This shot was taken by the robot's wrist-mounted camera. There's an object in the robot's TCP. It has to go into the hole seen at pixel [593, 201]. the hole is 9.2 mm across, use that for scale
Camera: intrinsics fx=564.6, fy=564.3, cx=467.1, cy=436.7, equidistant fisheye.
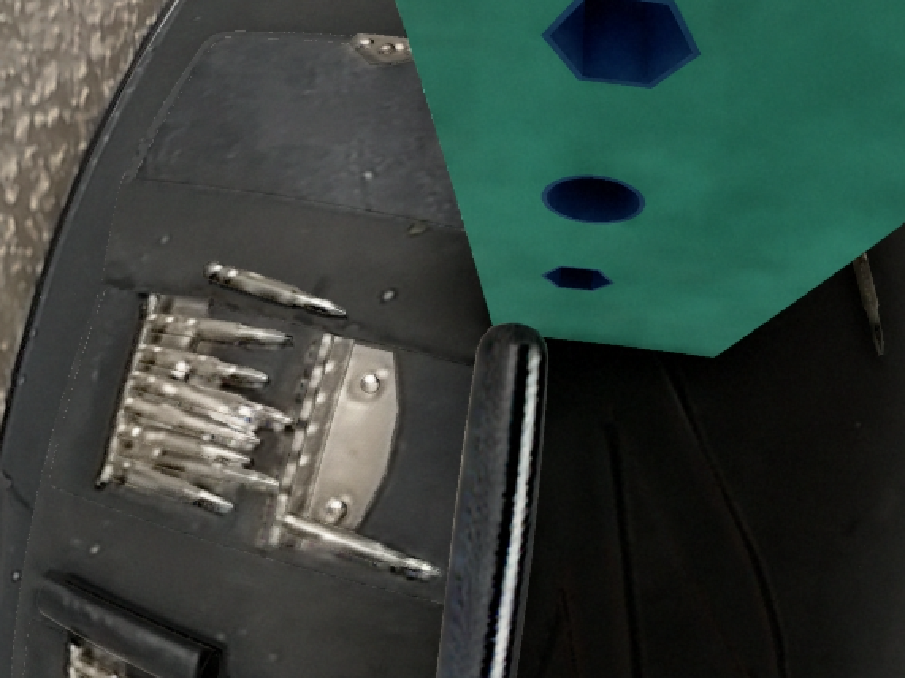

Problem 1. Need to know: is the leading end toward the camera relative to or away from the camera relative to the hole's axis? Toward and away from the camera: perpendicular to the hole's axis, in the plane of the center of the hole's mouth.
toward
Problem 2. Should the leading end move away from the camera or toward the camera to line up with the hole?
away
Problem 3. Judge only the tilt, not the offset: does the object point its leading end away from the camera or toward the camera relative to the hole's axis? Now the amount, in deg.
toward, 5.3°
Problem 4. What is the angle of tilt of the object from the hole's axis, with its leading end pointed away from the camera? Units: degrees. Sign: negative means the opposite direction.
-5.3
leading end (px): (515, 321)
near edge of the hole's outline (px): (597, 178)
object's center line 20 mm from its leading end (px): (488, 582)
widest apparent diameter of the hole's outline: 94 px
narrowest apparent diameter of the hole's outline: 43 px
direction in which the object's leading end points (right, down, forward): [0.10, -0.99, -0.04]
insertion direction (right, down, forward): [0.12, -0.99, 0.06]
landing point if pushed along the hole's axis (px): (533, 145)
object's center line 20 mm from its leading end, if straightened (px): (485, 588)
